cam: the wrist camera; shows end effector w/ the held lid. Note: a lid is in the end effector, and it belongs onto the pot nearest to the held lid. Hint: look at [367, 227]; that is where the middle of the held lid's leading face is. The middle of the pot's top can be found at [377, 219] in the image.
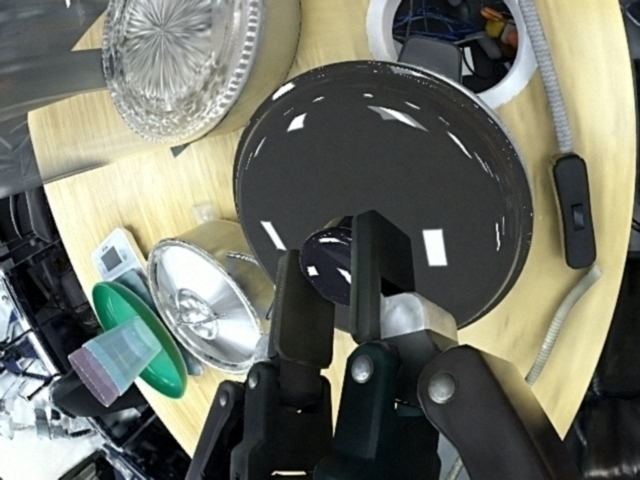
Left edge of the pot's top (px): [250, 197]
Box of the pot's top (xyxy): [251, 60, 535, 339]
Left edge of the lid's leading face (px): [237, 205]
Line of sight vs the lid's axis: 36°
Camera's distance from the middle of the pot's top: 13.3 cm
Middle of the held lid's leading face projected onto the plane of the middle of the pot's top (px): [374, 218]
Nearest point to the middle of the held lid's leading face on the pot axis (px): [369, 228]
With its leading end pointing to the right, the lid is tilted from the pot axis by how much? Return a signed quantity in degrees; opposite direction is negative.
-1
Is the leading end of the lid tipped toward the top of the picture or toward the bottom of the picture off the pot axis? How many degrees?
Up, 8°
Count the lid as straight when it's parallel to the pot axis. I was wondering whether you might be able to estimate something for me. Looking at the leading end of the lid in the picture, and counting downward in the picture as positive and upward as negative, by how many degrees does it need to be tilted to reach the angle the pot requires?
+8°
